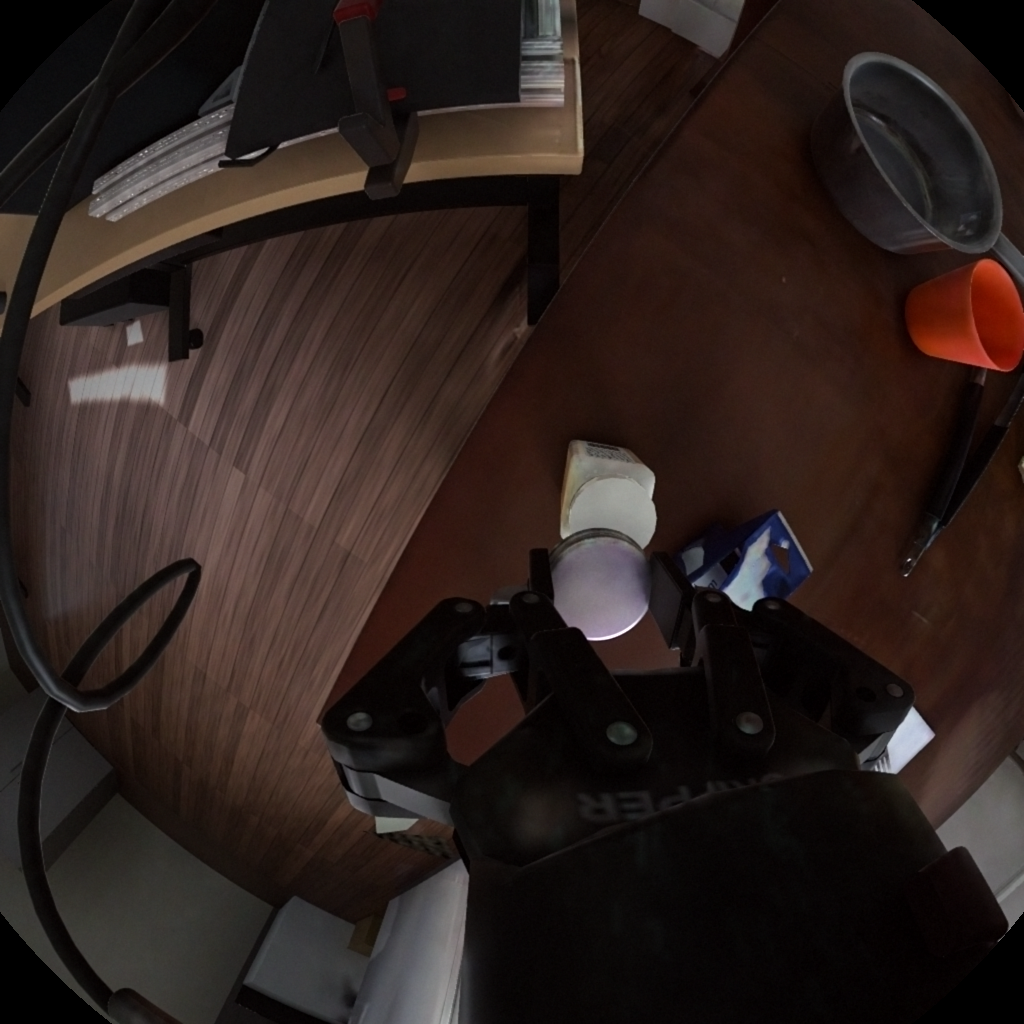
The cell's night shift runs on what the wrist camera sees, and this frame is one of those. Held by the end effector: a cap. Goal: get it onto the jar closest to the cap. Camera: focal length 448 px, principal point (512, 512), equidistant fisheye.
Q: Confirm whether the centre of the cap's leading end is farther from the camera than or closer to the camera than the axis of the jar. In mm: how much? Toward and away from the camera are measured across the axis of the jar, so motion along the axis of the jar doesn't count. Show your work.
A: Leading end at (595, 581), jar at (613, 521)
Gap along the axis ≈ 26.0 mm
Pushed straight on, it lands at (591, 557)
Its miss has a component of 28.8 px farther from the camera
Scale that way ≈ 2.12 px/mm
Offset = 28.8 / 2.12 = 13.6 mm
Final answer: 13.6 mm farther
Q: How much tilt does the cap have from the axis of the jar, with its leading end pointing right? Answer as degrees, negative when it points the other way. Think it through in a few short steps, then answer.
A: Leading end at (595, 581)
10 mm back along its center line: (599, 591)
If it were straight, that would be at (597, 592)
The difference has a component of 2.6 px right
At about 2.67 px/mm, that's 2.6 / 2.67 = 1.0 mm
Its back end leans asin(1.0 / 10) = 6° that way, so its leading end points left
Final answer: -6
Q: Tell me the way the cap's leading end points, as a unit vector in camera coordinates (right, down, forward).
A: [0.02, -0.23, 0.97]
